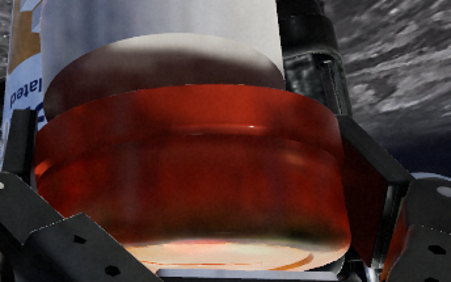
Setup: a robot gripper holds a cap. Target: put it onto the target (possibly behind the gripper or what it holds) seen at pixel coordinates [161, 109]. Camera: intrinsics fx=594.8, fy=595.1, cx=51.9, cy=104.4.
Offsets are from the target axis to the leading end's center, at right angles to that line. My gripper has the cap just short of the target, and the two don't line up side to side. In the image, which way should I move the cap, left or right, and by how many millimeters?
Left, 4 mm
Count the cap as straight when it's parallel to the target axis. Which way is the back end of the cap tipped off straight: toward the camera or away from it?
The back end is tipped away from the camera.
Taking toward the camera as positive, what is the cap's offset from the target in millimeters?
-4 mm
